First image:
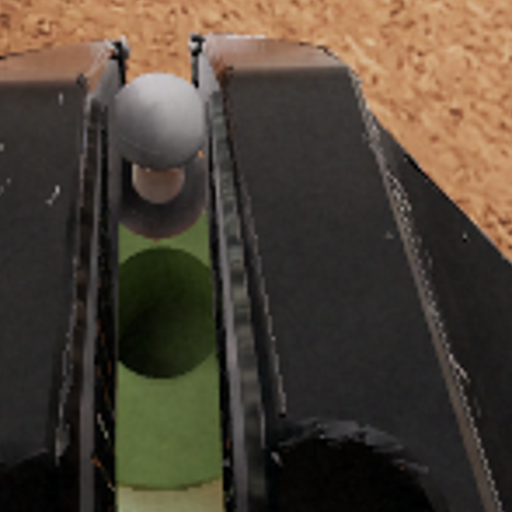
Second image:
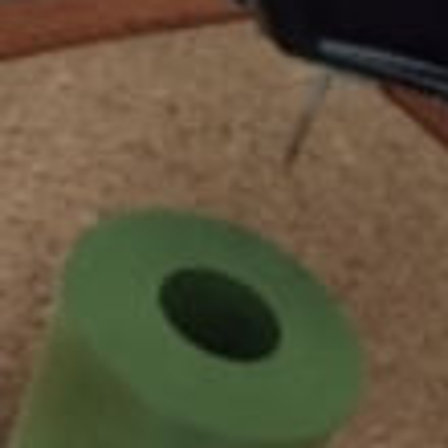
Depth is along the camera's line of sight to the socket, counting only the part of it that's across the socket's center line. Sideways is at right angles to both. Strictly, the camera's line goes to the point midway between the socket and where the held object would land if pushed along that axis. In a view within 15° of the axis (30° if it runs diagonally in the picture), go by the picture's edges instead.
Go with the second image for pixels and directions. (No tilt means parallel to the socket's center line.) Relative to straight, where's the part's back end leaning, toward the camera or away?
It's leaning away from the camera.
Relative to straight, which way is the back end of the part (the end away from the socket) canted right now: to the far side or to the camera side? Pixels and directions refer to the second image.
Far side
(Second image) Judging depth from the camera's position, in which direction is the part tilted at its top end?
Away from the camera's position
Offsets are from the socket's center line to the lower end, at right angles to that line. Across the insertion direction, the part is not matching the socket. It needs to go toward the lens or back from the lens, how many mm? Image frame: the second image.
Toward the lens, 0.8 mm.
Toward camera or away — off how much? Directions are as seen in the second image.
0.8 mm away from the camera.
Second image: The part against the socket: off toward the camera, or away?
away
